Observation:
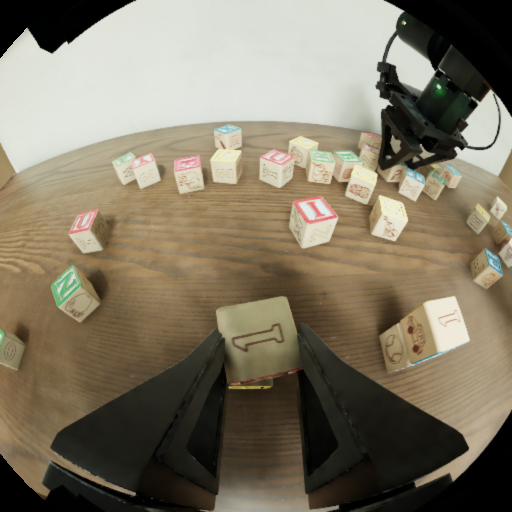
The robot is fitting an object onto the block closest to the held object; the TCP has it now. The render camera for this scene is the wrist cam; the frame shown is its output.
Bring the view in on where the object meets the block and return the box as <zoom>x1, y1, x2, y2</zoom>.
<zoom>200, 270, 350, 420</zoom>
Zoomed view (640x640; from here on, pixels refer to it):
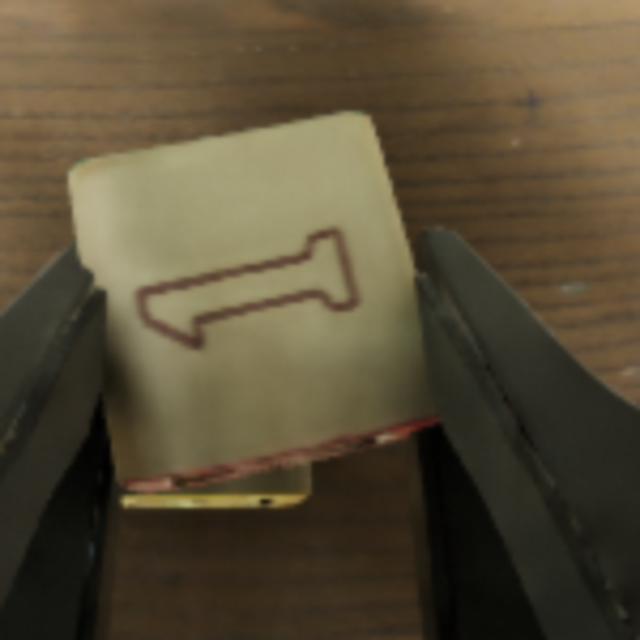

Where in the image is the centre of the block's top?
(185, 378)

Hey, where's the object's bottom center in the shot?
(246, 346)

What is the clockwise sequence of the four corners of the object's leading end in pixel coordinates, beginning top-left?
(103, 248), (335, 205), (397, 440), (147, 493)

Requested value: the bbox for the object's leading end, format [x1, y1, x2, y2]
[103, 205, 397, 493]

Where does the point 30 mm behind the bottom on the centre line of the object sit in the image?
(254, 288)

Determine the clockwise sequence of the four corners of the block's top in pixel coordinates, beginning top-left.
(72, 263), (296, 260), (309, 495), (66, 497)

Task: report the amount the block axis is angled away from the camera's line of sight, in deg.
10.4°

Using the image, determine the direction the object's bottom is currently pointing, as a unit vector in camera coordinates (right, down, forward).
[-0.02, 0.57, 0.82]

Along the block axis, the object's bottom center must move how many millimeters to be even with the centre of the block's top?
Hard to tell from nearly end-on: probably 0 to 11 mm. A look from the side would settle it.

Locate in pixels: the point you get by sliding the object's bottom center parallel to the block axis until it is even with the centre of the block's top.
(245, 359)

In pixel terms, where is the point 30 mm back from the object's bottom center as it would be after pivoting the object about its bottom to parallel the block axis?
(253, 276)

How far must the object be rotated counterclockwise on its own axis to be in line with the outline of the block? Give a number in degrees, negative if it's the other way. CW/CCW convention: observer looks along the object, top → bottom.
-10.0

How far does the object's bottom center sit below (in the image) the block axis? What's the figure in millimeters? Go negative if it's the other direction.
-3

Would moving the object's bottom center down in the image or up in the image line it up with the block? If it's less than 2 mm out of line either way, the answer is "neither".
Down

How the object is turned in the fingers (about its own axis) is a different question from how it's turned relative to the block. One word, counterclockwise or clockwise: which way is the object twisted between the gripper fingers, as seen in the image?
counterclockwise

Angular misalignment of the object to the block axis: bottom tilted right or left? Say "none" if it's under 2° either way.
none

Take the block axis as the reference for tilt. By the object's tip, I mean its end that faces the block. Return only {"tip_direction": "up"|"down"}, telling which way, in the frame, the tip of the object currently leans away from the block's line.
{"tip_direction": "up"}

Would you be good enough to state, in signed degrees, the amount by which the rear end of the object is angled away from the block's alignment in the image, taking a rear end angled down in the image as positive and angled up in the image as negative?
+2.1°
